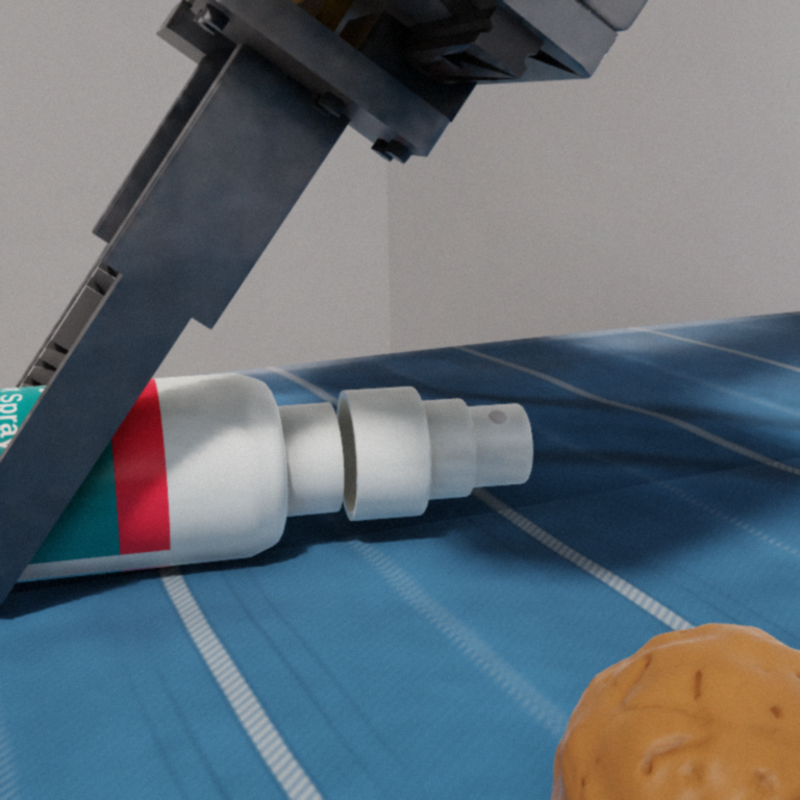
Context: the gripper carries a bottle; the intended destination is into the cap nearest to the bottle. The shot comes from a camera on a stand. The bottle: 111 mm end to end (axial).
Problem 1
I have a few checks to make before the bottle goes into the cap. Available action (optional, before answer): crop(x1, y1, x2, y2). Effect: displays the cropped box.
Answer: crop(30, 300, 380, 650)
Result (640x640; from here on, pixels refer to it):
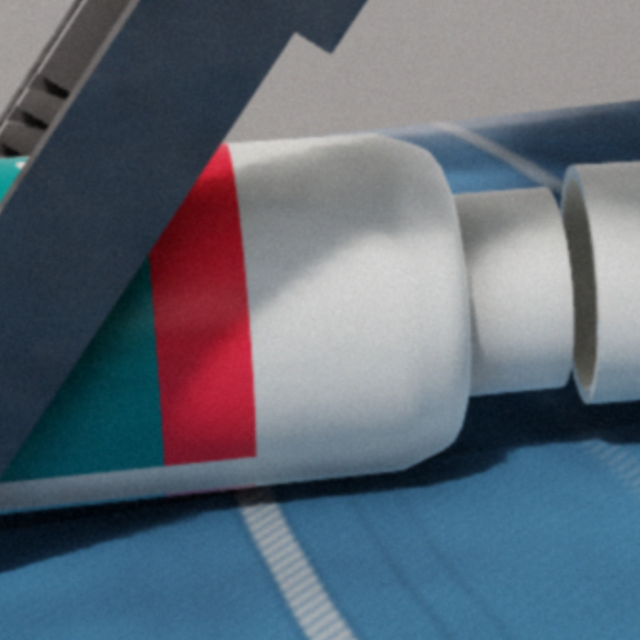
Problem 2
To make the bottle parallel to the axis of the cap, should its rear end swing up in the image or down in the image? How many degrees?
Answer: Up, 1°
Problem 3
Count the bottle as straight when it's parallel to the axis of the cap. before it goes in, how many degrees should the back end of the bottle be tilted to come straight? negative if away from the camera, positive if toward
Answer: -3°
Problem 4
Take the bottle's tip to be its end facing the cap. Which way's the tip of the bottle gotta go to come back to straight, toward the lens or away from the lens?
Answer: Toward
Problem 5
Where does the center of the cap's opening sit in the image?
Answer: [578, 284]
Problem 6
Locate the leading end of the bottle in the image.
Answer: [552, 287]
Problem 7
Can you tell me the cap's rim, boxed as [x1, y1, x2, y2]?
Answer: [561, 178, 596, 390]
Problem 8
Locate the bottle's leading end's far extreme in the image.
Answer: [534, 288]
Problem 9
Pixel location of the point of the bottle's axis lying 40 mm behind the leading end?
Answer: [153, 321]
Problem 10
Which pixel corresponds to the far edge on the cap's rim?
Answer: [563, 285]
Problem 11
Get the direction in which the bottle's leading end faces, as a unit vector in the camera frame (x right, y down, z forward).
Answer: [0.97, -0.07, 0.24]
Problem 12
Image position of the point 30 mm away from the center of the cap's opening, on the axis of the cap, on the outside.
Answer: [282, 304]
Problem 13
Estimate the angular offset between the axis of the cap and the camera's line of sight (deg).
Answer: 81°
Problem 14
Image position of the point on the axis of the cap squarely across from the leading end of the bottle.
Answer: [552, 286]
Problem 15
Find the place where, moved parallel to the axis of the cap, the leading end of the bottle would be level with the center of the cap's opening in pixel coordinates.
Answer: [578, 285]
